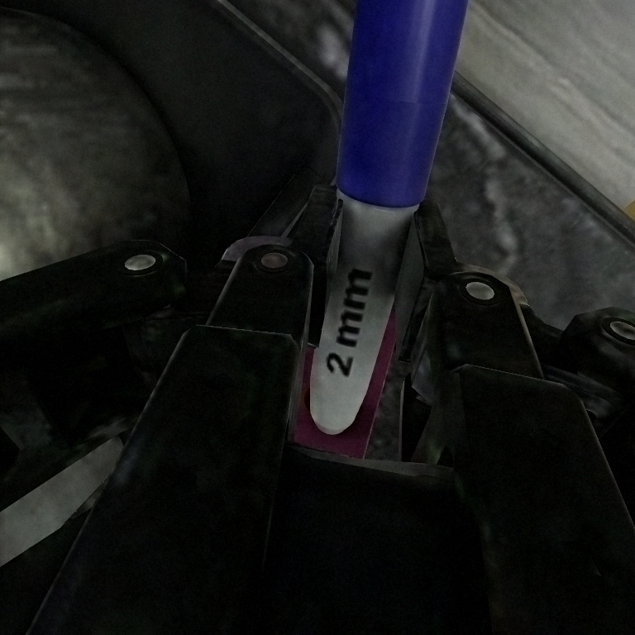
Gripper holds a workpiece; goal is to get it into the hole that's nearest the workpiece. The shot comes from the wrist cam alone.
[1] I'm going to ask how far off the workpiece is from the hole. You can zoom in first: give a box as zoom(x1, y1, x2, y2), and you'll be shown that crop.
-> zoom(210, 230, 540, 560)
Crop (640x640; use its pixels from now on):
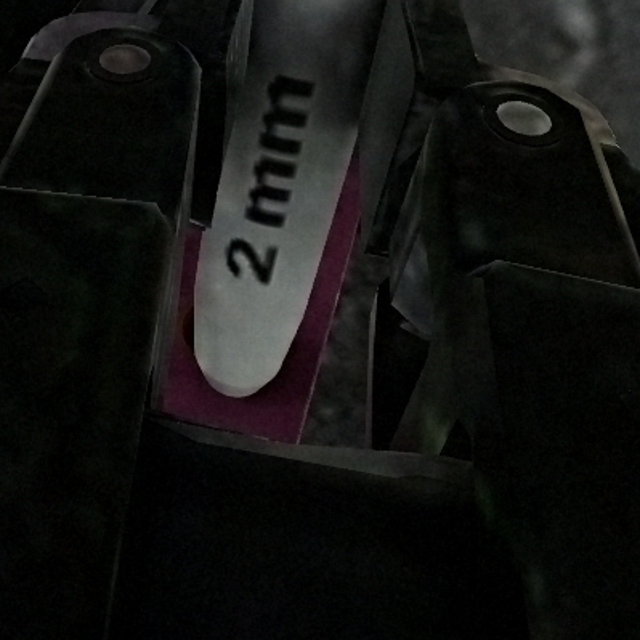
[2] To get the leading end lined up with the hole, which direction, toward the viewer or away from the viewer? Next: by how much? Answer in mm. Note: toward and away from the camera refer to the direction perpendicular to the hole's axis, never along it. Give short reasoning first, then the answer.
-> Leading end at [233, 375], hole at [236, 332]
Gap along the axis ≈ 1.0 mm
Pushed straight in, it lands at [232, 379]
Its miss has a component of 46.7 px toward the viewer
Scale that way ≈ 3.79 px/mm
Offset = 46.7 / 3.79 = 12.3 mm
Final answer: away, 12.3 mm
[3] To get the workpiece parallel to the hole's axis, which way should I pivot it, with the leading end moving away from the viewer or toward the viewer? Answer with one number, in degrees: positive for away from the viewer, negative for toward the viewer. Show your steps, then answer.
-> Leading end at [233, 375]
50 mm back along its center line: [276, 150]
If it were straight, that would be at [275, 135]
The difference has a component of 13.6 px toward the viewer
At about 3.3 px/mm, that's 13.6 / 3.3 = 4.1 mm
Its tail end leans asin(4.1 / 50) = 5° that way, so its leading end points away from the viewer
Final answer: -5
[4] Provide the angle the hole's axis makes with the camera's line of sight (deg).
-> 47 degrees
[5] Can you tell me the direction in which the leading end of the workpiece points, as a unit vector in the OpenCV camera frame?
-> [-0.11, 0.80, 0.59]
